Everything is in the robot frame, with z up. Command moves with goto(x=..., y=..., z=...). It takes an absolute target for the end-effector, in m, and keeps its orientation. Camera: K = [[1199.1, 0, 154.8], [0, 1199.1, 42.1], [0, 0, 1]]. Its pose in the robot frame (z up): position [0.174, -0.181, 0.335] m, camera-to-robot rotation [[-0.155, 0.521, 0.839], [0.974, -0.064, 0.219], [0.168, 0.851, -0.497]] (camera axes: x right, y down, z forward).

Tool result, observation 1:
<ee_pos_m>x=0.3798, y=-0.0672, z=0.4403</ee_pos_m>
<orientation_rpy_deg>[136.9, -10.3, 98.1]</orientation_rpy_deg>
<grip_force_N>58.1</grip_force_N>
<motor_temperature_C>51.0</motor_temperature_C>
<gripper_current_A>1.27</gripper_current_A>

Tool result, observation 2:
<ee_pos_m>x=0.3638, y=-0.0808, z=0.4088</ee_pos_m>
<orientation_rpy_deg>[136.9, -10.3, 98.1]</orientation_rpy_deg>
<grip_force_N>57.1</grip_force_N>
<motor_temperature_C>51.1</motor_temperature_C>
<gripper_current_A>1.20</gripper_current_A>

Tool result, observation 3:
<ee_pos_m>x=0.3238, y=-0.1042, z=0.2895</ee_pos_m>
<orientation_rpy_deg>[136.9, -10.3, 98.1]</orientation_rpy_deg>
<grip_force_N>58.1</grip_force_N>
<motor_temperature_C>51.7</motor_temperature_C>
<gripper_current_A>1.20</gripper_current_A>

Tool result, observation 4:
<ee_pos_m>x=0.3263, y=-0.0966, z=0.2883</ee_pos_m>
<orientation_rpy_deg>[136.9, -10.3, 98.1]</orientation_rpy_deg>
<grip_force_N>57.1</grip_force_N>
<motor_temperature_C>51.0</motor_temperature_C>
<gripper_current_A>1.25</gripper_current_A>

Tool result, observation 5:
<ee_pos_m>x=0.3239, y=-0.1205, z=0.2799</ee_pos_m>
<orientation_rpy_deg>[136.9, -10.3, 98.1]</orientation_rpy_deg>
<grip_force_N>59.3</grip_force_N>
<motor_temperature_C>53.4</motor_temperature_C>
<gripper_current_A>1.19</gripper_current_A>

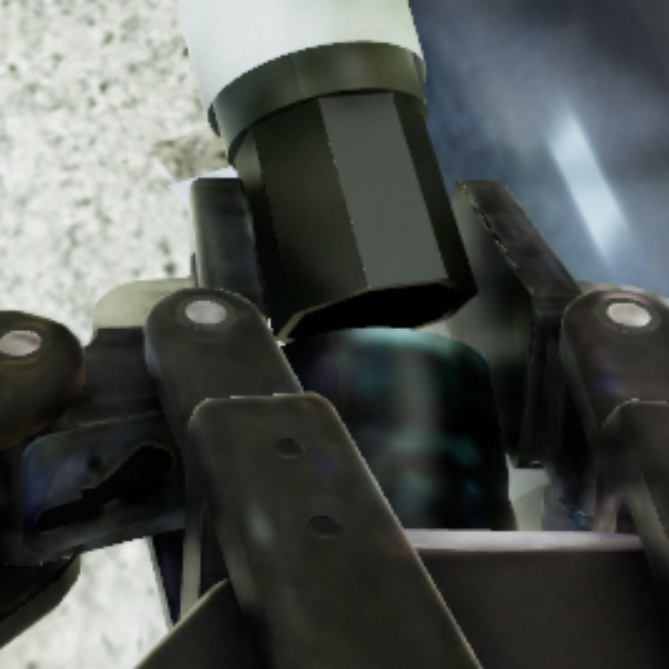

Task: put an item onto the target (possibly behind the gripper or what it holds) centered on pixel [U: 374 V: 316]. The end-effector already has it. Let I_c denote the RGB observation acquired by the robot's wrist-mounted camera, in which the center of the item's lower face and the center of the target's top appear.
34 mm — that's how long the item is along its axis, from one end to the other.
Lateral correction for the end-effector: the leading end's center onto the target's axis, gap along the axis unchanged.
goto(x=0.3186, y=-0.1190, z=0.2799)
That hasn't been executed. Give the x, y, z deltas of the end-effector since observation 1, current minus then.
x=-0.0559, y=-0.0533, z=-0.1604
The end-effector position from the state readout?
x=0.3239, y=-0.1205, z=0.2799
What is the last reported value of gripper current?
1.19 A
